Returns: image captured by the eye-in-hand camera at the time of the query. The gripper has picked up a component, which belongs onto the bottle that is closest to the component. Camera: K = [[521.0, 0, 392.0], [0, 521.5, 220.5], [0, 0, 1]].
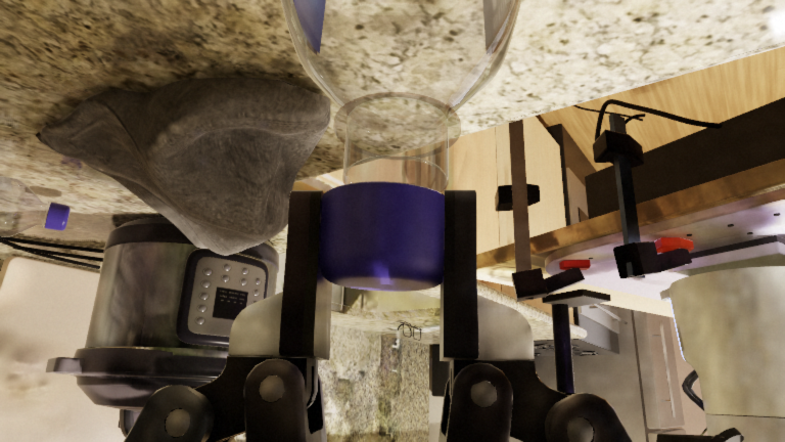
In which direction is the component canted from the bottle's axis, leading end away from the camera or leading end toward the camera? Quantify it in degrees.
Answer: toward, 4 deg

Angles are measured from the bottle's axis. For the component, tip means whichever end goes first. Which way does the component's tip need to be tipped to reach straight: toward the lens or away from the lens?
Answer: Away from the lens, by 4°.

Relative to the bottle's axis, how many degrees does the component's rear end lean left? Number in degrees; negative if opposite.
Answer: 1

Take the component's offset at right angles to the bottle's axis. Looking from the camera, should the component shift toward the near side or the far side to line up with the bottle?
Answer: Near side

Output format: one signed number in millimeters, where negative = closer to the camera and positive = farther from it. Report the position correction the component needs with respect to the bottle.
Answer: -2.5
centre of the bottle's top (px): x=395, y=182
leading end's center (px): x=386, y=202
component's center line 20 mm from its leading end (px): x=382, y=284
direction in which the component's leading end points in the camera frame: [0.04, -0.97, 0.26]
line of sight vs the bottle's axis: 67 deg

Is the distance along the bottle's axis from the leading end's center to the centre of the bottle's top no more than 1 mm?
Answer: no
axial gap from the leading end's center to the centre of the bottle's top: 4.2 mm
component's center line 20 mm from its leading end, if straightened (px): x=383, y=283
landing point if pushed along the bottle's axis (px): x=387, y=186
